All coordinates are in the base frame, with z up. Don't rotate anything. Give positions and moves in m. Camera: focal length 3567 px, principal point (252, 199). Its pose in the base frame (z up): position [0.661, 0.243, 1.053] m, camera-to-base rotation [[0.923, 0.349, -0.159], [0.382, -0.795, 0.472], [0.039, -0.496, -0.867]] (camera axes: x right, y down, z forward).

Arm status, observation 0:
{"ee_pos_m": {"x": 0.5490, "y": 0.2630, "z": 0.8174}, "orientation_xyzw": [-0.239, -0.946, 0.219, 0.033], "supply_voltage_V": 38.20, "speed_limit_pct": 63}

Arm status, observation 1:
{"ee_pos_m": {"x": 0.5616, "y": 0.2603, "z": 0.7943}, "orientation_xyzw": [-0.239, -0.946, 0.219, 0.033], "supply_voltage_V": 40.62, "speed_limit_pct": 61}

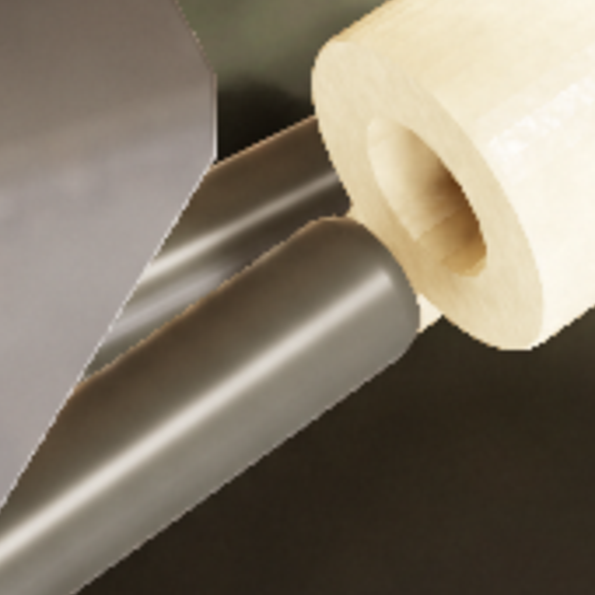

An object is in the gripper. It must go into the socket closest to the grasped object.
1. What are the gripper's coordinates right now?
{"x": 0.5616, "y": 0.2603, "z": 0.7943}

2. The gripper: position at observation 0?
{"x": 0.5490, "y": 0.2630, "z": 0.8174}

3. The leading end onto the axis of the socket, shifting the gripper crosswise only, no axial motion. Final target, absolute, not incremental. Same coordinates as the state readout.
{"x": 0.5586, "y": 0.2620, "z": 0.7937}
